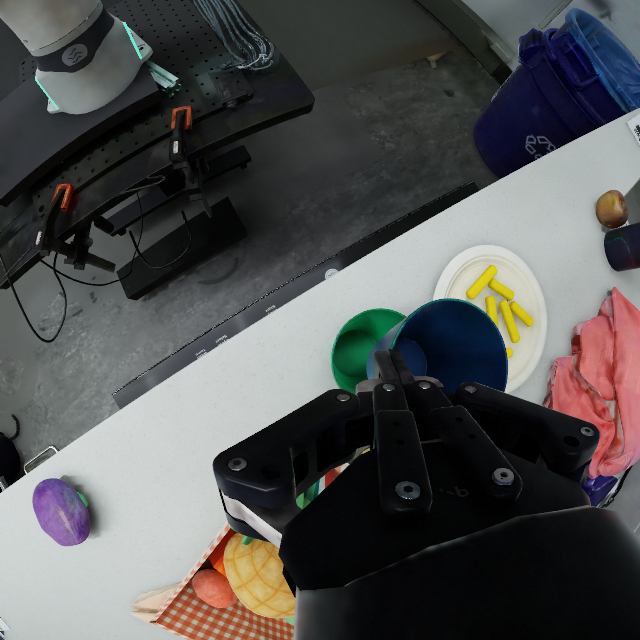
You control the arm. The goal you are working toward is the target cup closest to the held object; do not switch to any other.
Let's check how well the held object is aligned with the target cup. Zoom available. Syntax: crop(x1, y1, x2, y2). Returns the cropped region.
crop(310, 260, 510, 460)
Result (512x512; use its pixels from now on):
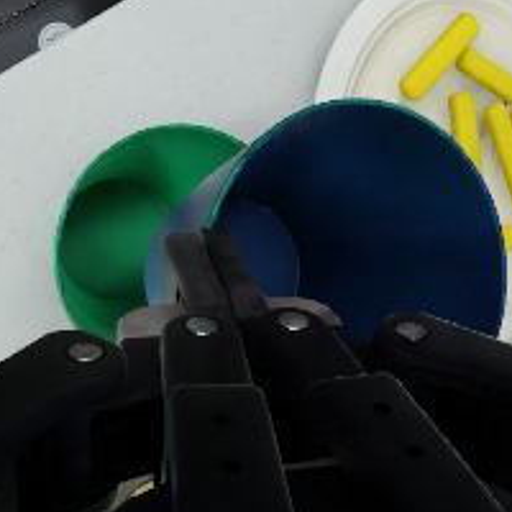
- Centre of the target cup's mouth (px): [183, 254]
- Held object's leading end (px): [224, 274]
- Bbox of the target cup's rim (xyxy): [59, 128, 295, 377]
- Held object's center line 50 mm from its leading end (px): [300, 279]
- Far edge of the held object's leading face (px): [298, 292]
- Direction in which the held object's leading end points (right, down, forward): [-0.15, 0.11, 0.98]
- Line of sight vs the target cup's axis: 19°
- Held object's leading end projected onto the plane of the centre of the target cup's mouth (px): [220, 273]
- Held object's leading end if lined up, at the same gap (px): [186, 255]

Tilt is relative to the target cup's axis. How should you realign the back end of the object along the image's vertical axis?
Tilt it down

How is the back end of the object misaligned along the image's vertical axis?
Tilted up

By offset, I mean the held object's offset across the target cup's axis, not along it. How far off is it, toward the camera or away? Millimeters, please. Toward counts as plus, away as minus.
-13.4 mm

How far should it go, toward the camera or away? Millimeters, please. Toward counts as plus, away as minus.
+13.4 mm
